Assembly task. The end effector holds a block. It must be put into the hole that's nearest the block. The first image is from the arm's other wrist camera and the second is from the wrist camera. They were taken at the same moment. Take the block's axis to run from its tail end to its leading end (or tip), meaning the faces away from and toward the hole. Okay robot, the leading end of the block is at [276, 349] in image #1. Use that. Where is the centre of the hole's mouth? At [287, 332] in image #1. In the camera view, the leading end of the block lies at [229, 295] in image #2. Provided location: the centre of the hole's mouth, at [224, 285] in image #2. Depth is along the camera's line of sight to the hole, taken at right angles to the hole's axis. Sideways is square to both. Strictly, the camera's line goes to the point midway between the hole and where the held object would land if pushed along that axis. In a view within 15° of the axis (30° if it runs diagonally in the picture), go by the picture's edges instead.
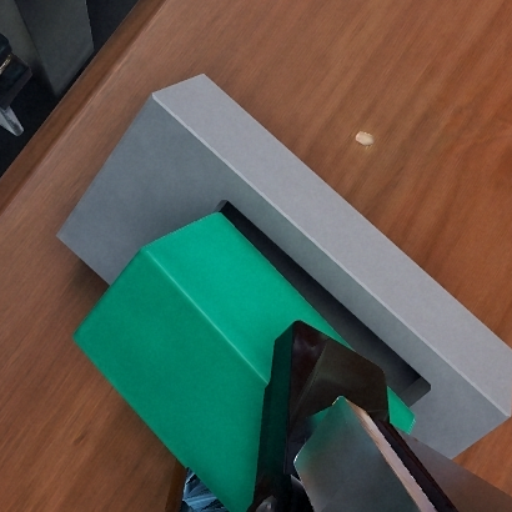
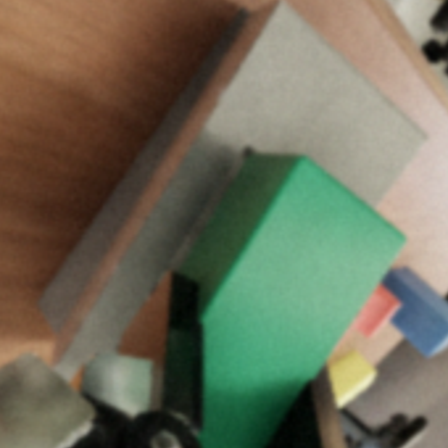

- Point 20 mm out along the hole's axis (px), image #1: [256, 379]
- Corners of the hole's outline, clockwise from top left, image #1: [223, 196], [434, 387], [347, 457], [154, 282]
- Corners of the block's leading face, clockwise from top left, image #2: [250, 149], [341, 219], [211, 418], [114, 373]
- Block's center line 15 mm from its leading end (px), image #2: [248, 314]
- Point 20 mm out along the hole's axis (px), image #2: [241, 317]
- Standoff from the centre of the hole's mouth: 7.4 mm
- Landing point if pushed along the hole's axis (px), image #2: [223, 285]
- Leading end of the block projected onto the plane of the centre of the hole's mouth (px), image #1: [287, 332]
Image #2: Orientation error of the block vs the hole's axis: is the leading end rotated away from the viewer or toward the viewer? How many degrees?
3 degrees away
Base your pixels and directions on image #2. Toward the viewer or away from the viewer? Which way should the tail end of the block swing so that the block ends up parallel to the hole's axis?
Away
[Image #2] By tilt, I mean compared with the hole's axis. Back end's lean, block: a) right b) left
a
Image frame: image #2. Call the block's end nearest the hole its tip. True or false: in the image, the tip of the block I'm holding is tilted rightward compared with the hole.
False
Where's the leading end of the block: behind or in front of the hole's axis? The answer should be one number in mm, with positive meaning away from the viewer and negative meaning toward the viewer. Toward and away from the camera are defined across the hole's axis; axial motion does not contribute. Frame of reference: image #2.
-0.2
